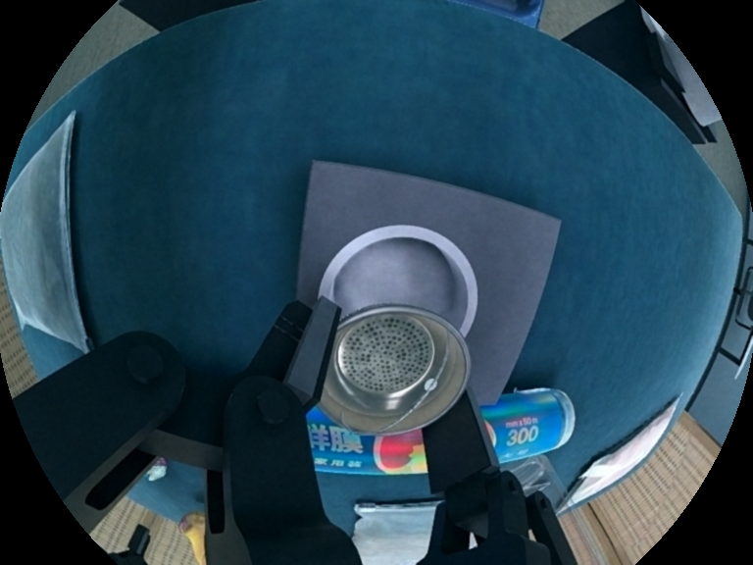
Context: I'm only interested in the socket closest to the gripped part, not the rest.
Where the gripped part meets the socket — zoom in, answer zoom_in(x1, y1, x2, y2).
zoom_in(180, 130, 530, 480)
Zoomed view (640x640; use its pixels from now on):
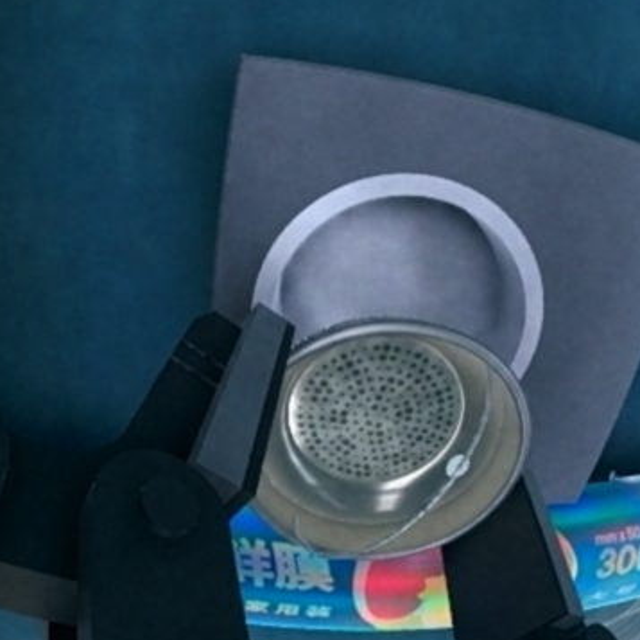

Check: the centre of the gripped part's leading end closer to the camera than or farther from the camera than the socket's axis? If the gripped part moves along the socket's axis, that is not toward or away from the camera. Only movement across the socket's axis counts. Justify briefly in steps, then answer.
Leading end at [376, 414], socket at [402, 326]
Gap along the axis ≈ 18.4 mm
Pushed straight in, it lands at [370, 370]
Its miss has a component of 34.6 px farther from the camera
Scale that way ≈ 4.02 px/mm
Offset = 34.6 / 4.02 = 8.6 mm
So: farther
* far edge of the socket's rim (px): [424, 430]
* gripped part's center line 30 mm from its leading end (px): [397, 528]
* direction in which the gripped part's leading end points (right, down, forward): [-0.07, -0.30, 0.95]
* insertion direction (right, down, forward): [-0.05, -0.30, 0.95]
